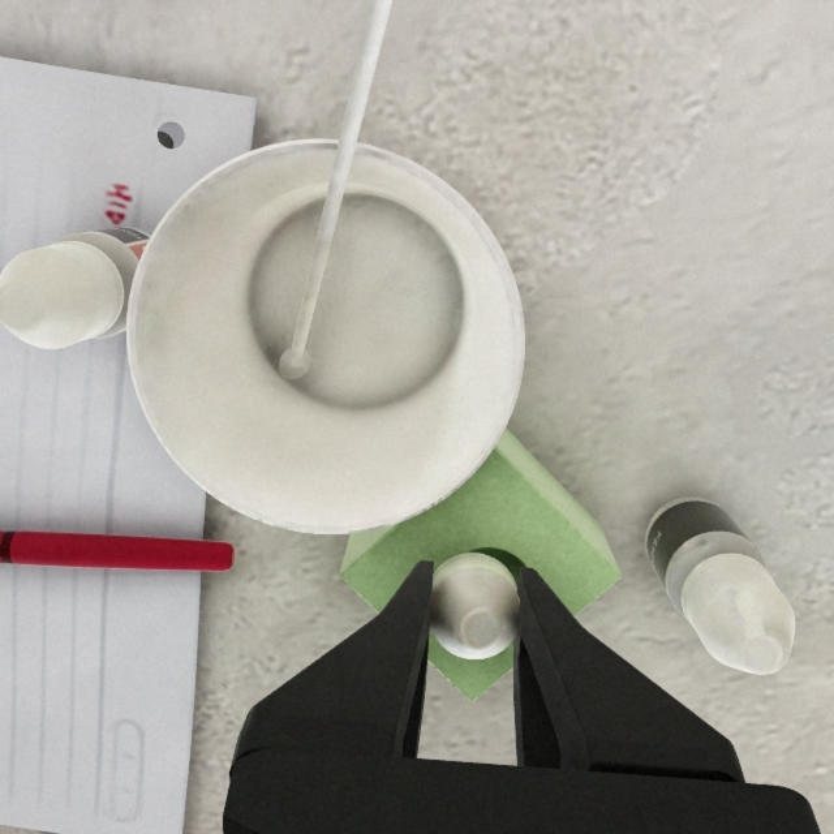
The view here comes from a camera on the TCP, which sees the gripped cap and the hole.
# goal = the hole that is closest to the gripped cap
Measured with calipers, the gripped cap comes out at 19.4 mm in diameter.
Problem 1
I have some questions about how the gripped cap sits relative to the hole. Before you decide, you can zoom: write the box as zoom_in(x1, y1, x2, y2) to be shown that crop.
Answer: zoom_in(400, 530, 600, 730)
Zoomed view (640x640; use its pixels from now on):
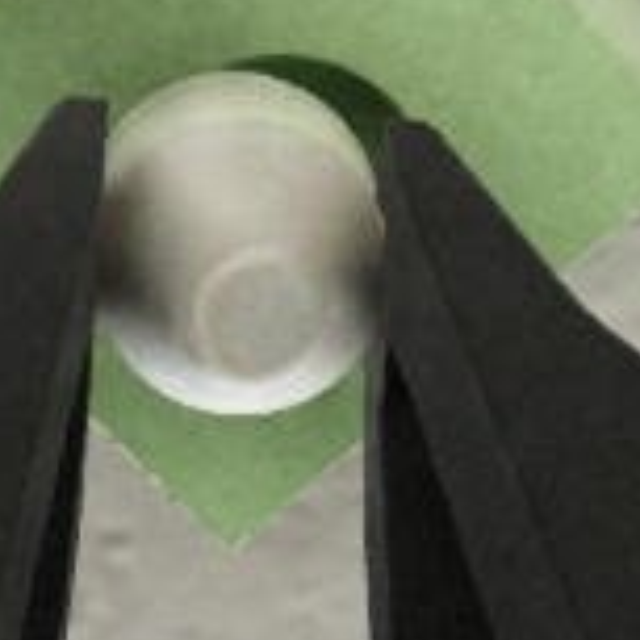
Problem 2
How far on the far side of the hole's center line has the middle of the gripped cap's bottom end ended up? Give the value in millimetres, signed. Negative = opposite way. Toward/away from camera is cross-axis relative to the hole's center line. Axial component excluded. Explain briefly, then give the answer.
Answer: Leading end at (232, 216), hole at (280, 195)
Gap along the axis ≈ 3.7 mm
Pushed straight in, it lands at (231, 192)
Its miss has a component of 6.0 px closer to the camera
Scale that way ≈ 13.68 px/mm
Offset = 6.0 / 13.68 = 0.4 mm
=> -0.4
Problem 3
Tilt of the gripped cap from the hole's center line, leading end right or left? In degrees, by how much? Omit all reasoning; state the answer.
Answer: Left, 1 degree
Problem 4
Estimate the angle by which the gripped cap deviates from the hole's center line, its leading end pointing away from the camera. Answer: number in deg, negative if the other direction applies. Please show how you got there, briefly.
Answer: If it were straight, the gripped cap would be seen about 25° from end-on
It's seen about 12° from end-on
Its tail end leans 25 - 12 = 13° closer to the camera, so its leading end points farther from the camera
=> 13
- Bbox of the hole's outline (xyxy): [130, 55, 430, 332]
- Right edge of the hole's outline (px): (431, 185)
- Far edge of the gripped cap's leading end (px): (244, 360)
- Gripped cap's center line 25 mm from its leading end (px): (245, 307)
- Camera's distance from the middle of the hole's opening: 21.0 cm
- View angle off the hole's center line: 25 degrees
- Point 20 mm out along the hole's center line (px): (293, 333)
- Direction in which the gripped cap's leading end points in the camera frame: [0.03, -0.02, 1.00]
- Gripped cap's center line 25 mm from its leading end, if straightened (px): (242, 399)
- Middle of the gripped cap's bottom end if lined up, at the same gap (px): (282, 218)
